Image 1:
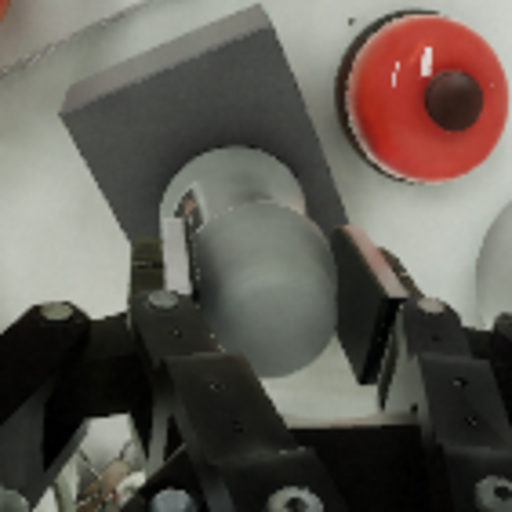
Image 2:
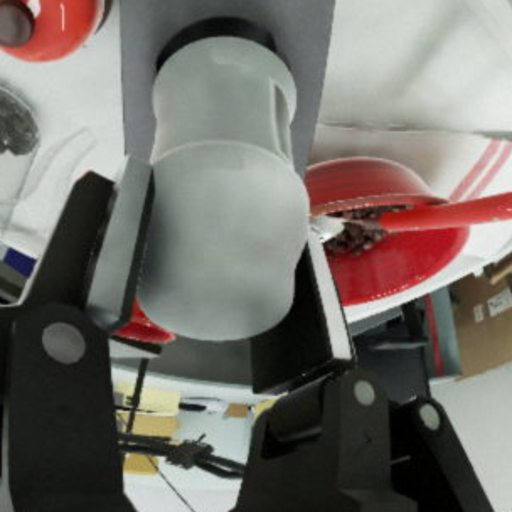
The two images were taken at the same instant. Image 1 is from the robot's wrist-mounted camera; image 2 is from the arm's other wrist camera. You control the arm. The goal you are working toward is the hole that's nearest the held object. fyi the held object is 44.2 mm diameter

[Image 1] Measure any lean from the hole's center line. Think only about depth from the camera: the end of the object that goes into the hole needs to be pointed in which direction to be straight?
Toward the camera
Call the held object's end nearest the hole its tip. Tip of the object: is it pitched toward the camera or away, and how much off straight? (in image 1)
Away, 9°
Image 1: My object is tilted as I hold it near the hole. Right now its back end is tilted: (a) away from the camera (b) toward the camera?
b
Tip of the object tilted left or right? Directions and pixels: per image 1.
Left
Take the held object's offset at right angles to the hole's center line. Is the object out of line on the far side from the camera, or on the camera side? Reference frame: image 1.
On the camera side, 2.2 mm.
